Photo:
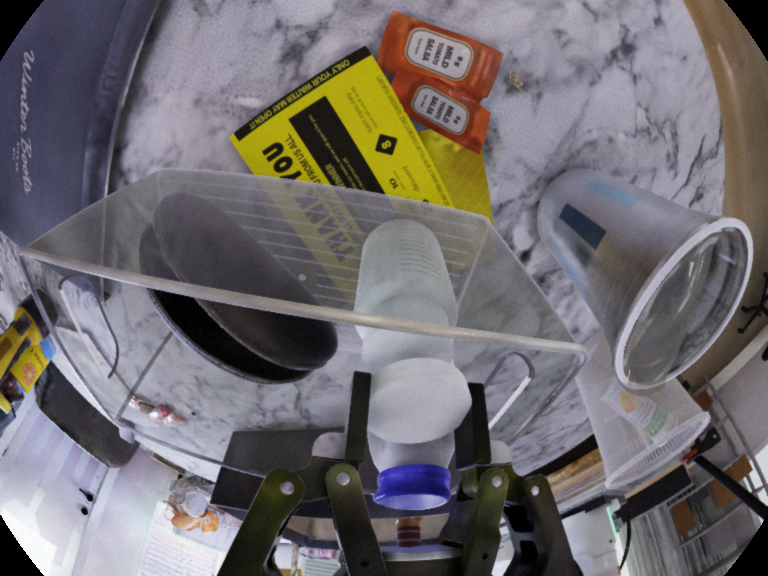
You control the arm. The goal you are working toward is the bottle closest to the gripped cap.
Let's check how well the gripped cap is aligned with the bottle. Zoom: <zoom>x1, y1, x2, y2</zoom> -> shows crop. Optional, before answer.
<zoom>290, 280, 490, 480</zoom>
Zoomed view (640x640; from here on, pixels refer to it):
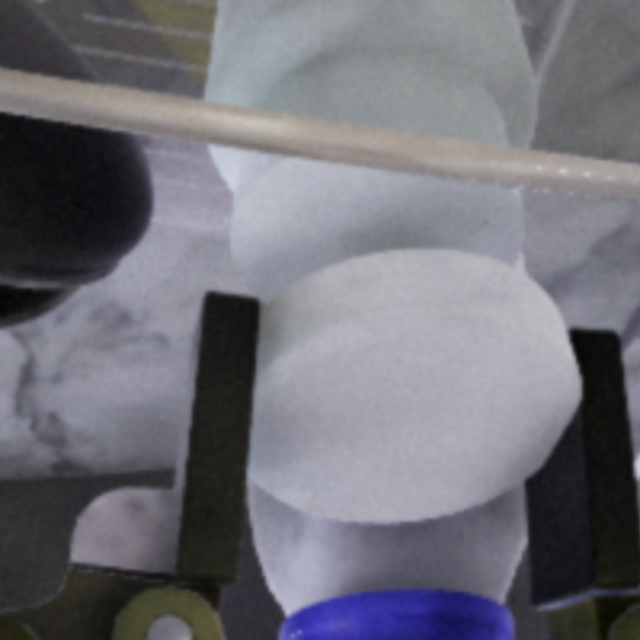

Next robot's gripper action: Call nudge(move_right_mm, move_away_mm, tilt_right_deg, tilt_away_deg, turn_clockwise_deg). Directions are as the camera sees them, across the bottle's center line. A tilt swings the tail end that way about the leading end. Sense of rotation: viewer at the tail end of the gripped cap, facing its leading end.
nudge(-1.8, -13.5, -3, 5, 0)
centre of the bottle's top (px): (378, 245)
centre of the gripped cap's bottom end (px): (400, 370)
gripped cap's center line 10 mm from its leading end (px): (409, 426)
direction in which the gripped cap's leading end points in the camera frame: [-0.04, -0.48, 0.88]
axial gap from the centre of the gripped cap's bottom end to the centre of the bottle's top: 12 mm
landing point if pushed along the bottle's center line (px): (395, 307)
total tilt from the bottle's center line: 6 degrees
